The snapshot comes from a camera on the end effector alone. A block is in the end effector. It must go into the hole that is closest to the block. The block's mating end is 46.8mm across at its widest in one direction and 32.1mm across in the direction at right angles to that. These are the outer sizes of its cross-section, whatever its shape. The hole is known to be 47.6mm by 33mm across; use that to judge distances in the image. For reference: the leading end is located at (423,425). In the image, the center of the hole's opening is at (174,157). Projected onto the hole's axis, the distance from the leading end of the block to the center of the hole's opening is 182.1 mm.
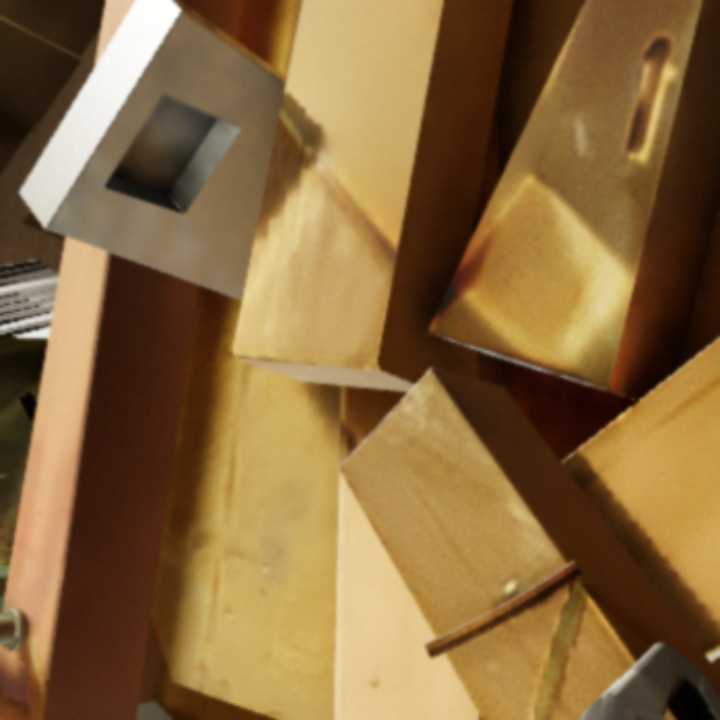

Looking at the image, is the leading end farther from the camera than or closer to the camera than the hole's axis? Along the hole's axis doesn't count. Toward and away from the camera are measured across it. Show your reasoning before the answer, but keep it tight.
Leading end at (423,425), hole at (174,157)
Gap along the axis ≈ 182.1 mm
Pushed straight in, it lands at (162,135)
Its miss has a component of 24.9 px closer to the camera
Scale that way ≈ 2.52 px/mm
Offset = 24.9 / 2.52 = 9.9 mm
Answer: Closer
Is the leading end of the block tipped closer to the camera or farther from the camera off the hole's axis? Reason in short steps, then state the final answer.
If it were straight, the block would be seen about 56° from end-on
It's seen about 54° from end-on
Its tail end leans 56 - 54 = 2° closer to the camera, so its leading end points farther from the camera
Answer: Farther
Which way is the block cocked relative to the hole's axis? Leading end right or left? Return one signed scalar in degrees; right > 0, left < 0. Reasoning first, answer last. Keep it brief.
Leading end at (423,425)
50 mm back along its center line: (500,549)
If it were straight, that would be at (521,535)
The difference has a component of 25.4 px left
At about 3.58 px/mm, that's 25.4 / 3.58 = 7.1 mm
Its tail end leans asin(7.1 / 50) = 8° that way, so its leading end points right
Answer: 8
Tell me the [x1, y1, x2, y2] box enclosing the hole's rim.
[104, 94, 240, 213]
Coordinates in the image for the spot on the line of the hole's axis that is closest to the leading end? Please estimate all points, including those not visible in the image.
(428,443)
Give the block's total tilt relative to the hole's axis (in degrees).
8°
